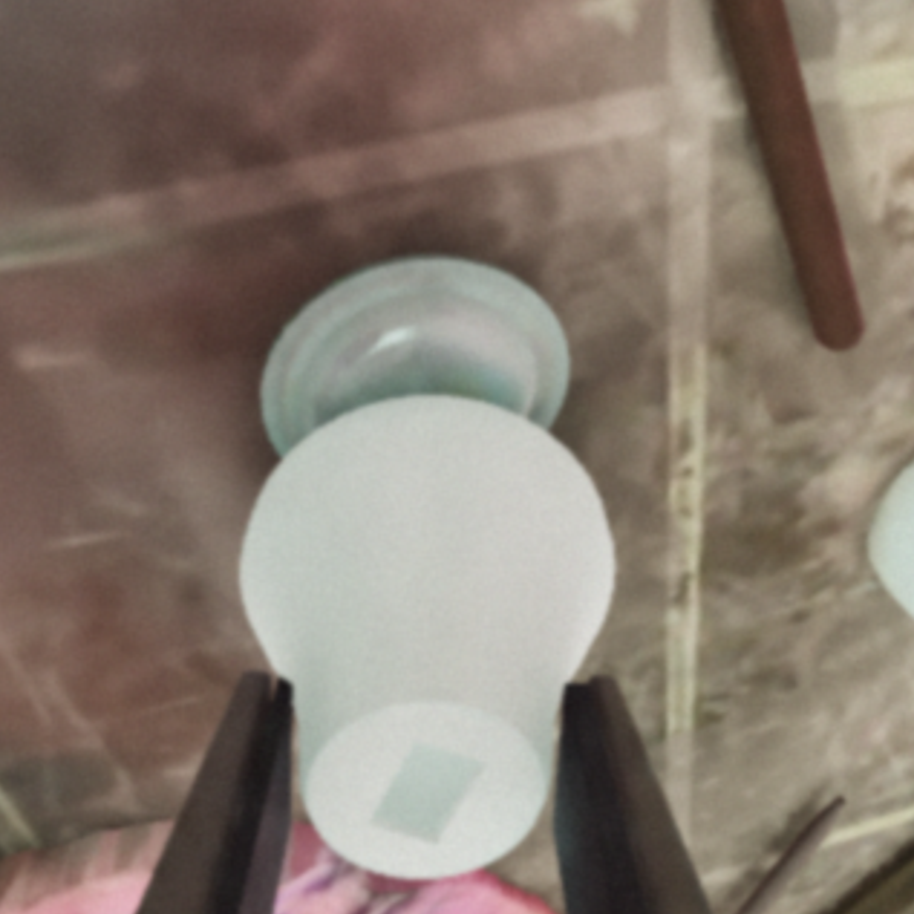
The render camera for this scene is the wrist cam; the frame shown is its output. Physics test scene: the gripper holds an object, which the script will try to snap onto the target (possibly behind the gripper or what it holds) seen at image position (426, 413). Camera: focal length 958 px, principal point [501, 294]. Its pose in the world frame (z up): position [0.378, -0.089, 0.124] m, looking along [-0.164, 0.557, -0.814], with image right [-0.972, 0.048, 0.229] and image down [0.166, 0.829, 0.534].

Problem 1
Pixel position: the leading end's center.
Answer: [430, 549]

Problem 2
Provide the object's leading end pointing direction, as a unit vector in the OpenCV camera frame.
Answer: [-0.06, -0.36, 0.93]

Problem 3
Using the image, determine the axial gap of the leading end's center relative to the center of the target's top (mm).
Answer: 9 mm

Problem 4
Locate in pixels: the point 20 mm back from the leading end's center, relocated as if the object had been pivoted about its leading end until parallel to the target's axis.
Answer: [453, 652]

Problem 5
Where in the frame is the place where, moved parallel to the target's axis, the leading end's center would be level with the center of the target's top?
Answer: [421, 510]

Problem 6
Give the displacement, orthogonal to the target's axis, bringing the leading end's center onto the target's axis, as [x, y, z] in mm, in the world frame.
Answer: [-2.8, -21.2, 0.0]

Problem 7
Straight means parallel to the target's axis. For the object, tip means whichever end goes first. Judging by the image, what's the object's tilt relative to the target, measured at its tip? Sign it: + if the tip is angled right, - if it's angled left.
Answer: 8°

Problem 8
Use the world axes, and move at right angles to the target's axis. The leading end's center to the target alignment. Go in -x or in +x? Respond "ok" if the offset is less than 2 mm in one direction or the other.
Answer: -x

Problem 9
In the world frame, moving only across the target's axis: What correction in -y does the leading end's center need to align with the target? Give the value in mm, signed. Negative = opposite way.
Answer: 21

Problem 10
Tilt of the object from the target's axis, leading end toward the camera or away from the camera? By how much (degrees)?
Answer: away, 13°

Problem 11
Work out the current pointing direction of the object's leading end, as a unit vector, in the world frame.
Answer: [-0.16, 0.21, -0.96]

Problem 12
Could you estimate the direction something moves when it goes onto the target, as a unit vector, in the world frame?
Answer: [0.00, 0.00, -1.00]

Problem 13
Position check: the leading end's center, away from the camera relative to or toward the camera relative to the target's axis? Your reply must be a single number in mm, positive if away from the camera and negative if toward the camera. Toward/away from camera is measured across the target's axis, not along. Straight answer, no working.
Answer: 21
